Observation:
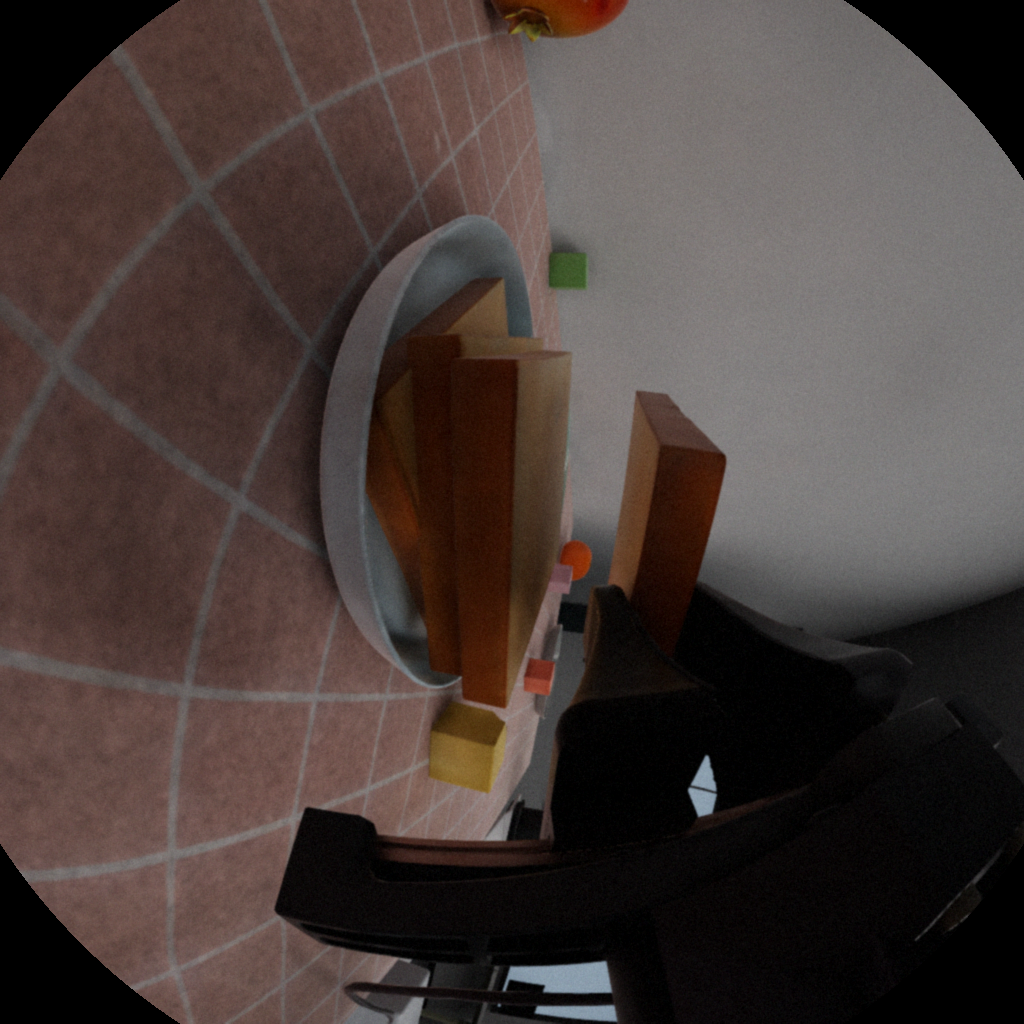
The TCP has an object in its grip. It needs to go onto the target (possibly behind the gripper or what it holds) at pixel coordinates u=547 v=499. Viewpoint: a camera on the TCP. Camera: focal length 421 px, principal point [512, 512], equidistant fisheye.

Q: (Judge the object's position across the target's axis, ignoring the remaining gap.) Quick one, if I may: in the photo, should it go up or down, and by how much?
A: Up, 17.3 mm
